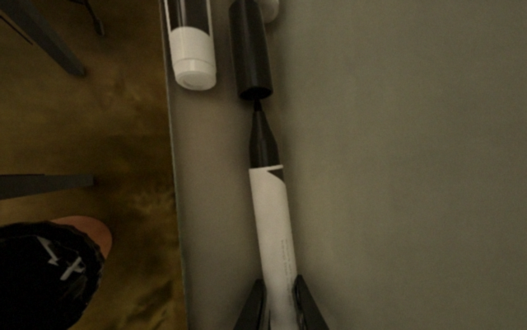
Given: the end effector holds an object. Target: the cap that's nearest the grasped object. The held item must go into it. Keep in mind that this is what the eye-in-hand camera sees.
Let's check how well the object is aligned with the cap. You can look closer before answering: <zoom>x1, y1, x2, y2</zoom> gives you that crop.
<zoom>200, 70, 300, 170</zoom>
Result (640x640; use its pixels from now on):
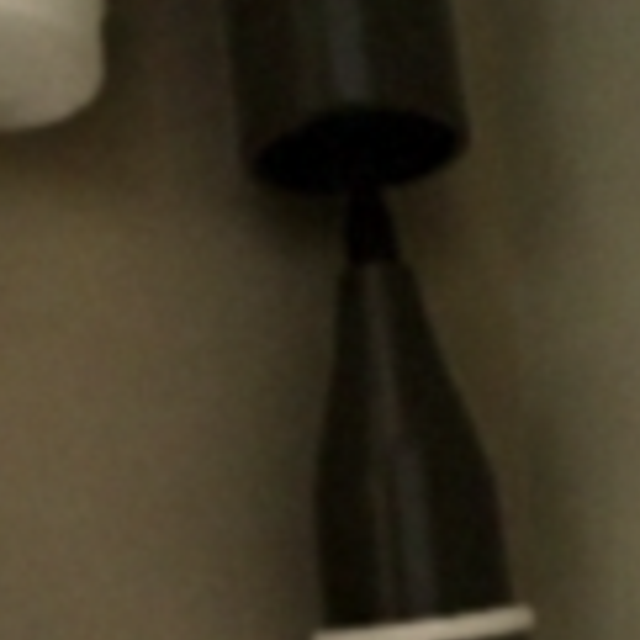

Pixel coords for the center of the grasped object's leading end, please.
[362, 180]

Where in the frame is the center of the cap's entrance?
[356, 156]

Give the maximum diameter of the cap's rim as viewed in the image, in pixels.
203

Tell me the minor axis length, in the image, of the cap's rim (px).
78

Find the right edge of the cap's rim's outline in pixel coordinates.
[457, 142]

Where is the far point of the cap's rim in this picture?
[361, 192]

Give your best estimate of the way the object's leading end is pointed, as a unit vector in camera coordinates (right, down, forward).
[-0.13, -0.99, -0.02]

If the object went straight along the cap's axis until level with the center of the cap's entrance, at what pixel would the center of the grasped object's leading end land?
[361, 170]

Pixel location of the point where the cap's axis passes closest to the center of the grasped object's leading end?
[358, 166]

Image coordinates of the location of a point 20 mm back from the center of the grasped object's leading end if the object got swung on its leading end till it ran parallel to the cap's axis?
[397, 435]

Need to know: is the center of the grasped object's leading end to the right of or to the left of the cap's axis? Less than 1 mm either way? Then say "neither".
neither

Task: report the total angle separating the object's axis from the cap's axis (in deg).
1.1
